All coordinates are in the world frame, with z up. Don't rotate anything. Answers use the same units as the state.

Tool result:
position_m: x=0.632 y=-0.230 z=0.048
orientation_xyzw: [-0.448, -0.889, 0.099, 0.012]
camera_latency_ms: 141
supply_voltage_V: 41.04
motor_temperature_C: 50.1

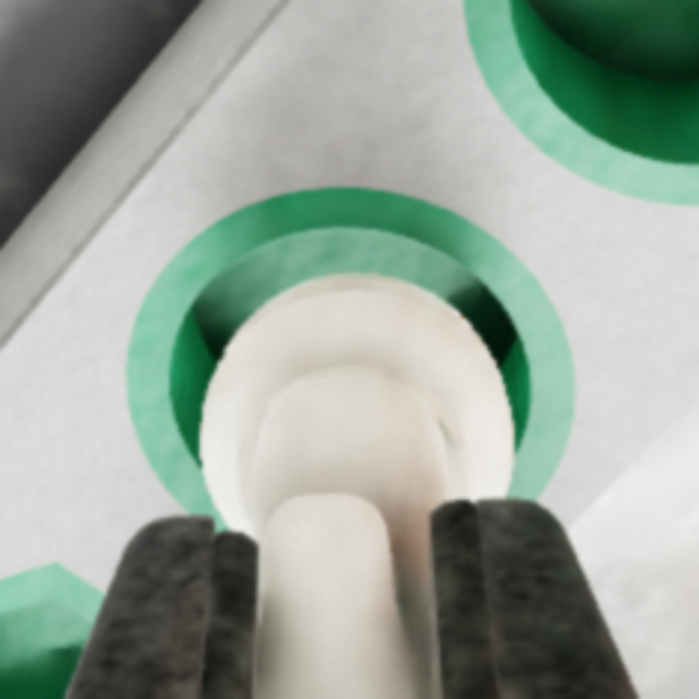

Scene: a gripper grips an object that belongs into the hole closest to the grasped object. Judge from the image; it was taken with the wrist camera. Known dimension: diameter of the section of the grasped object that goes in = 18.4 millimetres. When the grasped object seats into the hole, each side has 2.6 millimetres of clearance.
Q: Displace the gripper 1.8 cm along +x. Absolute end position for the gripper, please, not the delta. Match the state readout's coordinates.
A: x=0.650 y=-0.230 z=0.048
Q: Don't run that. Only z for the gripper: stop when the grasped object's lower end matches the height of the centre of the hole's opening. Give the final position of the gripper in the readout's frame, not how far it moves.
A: x=0.632 y=-0.230 z=0.041
